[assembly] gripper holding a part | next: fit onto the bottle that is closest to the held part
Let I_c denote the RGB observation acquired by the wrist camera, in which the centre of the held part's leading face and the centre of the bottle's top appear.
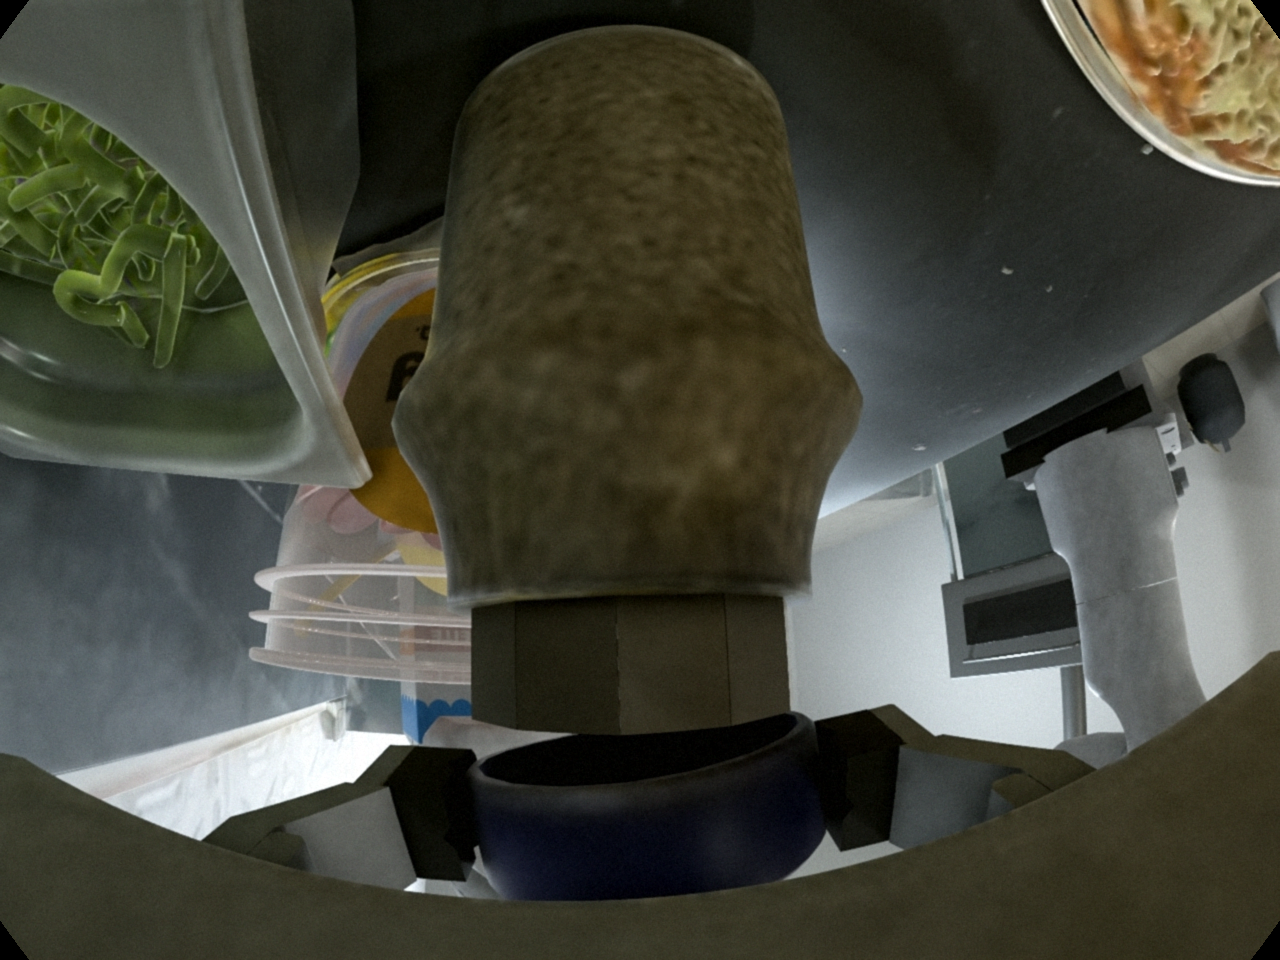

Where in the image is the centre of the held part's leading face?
(638, 744)
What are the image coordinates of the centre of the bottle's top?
(634, 713)
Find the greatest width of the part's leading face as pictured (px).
353
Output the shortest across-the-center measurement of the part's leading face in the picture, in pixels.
62
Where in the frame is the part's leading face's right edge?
(804, 711)
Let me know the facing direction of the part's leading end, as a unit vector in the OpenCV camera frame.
[-0.15, -0.94, 0.31]
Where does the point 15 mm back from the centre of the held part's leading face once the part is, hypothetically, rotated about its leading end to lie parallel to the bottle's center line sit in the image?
(641, 828)
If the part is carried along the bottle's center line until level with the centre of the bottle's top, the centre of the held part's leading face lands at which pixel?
(637, 711)
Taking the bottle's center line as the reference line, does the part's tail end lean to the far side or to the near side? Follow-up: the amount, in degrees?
1° to the far side
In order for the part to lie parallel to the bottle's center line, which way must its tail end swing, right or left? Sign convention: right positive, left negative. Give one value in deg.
-7
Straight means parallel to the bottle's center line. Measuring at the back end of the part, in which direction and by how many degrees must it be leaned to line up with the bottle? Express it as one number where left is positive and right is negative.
+7°
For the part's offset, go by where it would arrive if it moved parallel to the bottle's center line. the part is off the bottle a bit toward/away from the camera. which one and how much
away, 3 mm
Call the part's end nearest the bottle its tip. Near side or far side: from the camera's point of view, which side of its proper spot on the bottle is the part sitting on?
Far side
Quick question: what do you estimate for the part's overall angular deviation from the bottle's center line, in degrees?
7
